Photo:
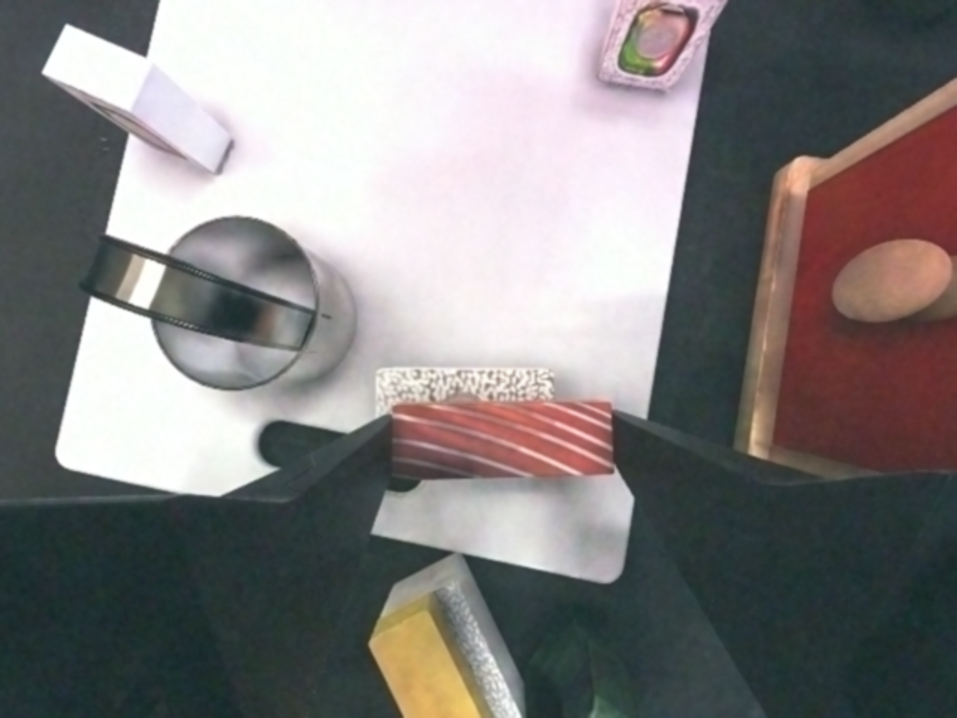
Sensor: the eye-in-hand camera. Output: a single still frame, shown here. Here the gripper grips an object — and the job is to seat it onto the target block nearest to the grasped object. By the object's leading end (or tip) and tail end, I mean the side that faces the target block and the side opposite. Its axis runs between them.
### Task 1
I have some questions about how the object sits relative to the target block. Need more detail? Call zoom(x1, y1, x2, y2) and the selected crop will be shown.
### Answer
zoom(240, 200, 720, 680)
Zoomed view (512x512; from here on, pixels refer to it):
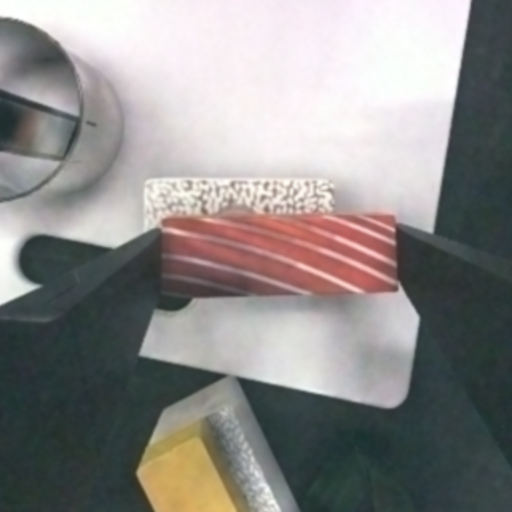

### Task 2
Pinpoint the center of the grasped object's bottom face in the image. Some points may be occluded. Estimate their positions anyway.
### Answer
(277, 248)

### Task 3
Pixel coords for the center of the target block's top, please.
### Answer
(238, 229)

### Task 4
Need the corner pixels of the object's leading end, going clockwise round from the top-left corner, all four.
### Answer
(168, 214), (382, 211), (384, 282), (168, 288)

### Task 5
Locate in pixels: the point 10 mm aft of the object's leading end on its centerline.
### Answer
(281, 255)

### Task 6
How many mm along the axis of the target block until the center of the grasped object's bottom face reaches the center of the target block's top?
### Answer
Unclear when looking along the axis: probably 2 to 15 mm. A side view would settle it.

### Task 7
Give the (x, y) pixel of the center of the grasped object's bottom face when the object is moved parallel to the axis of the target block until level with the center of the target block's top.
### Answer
(276, 245)

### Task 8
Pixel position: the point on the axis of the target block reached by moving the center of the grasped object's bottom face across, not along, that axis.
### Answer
(237, 232)

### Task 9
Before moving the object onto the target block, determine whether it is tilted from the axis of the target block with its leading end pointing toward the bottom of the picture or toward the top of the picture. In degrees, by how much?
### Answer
0°

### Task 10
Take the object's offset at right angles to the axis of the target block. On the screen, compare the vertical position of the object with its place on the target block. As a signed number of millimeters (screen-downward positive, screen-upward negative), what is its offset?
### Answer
+5.7 mm

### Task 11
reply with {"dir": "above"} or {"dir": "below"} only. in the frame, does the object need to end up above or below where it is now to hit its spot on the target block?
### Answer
{"dir": "above"}

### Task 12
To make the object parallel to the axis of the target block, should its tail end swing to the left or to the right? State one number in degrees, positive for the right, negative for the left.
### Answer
-4
